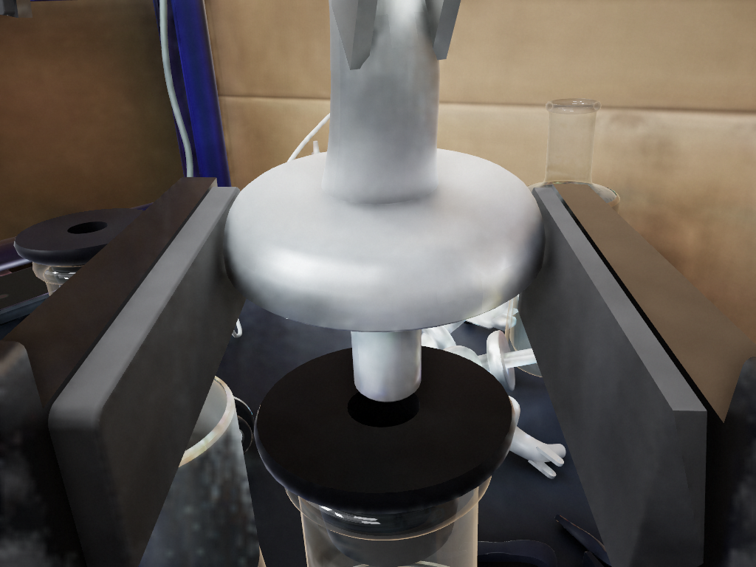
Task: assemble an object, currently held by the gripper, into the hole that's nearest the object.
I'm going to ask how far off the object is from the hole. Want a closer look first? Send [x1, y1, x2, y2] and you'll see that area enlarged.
[190, 100, 530, 440]
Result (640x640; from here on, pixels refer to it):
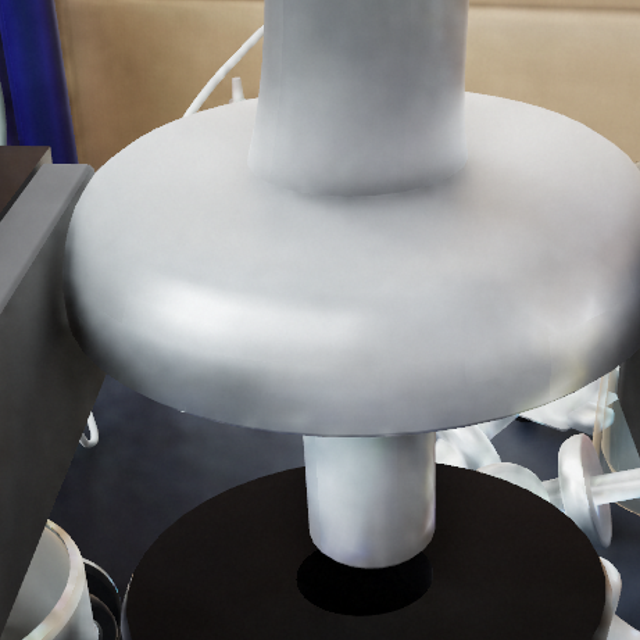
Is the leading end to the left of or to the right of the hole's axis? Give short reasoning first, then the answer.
Leading end at (372,532), hole at (364,574)
Gap along the axis ≈ 3.3 mm
Pushed straight in, it lands at (374,573)
Its miss has a component of 9.6 px to the right
Scale that way ≈ 14.59 px/mm
Offset = 9.6 / 14.59 = 0.7 mm
Answer: right
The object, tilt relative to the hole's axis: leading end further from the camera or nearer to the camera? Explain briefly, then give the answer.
If it were straight, the object would be seen about 58° from end-on
It's seen about 52° from end-on
Its rear end leans 58 - 52 = 6° nearer to the camera, so its leading end points further from the camera
Answer: further
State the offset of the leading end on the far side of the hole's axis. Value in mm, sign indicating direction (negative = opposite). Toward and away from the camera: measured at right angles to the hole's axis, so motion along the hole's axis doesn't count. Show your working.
Leading end at (372,532), hole at (364,574)
Gap along the axis ≈ 3.3 mm
Pushed straight in, it lands at (374,573)
Its miss has a component of 1.1 px further from the camera
Scale that way ≈ 8.35 px/mm
Offset = 1.1 / 8.35 = 0.1 mm
Answer: +0.1
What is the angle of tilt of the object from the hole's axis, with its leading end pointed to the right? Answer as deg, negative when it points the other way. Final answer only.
-1
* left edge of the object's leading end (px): (309,534)
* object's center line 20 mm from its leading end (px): (364,263)
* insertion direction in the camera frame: [0.05, 0.92, 0.40]
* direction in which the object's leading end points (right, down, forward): [0.03, 0.87, 0.48]
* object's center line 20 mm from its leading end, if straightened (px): (358,251)
